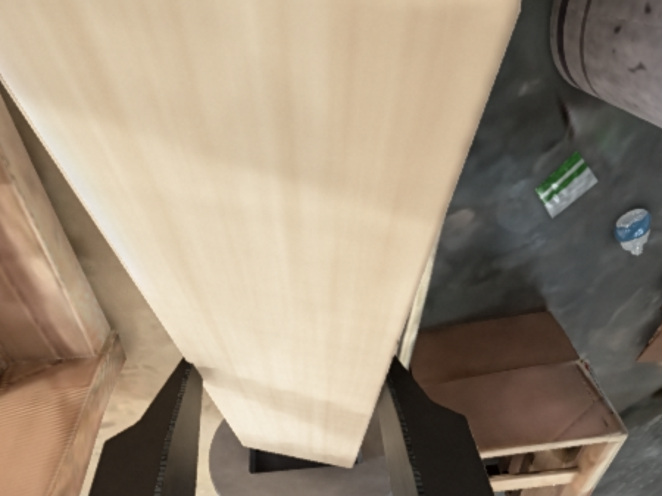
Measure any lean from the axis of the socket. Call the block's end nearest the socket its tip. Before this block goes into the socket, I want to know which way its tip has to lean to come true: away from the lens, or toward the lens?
Toward the lens

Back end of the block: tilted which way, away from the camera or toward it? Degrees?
Toward the camera, 23.0°

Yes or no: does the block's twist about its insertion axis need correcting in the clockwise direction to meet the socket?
No

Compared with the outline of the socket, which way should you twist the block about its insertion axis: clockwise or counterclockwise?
Twist it counterclockwise.

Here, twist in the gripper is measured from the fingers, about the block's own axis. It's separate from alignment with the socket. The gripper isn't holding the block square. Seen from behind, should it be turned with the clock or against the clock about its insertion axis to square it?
It should be turned against the clock.
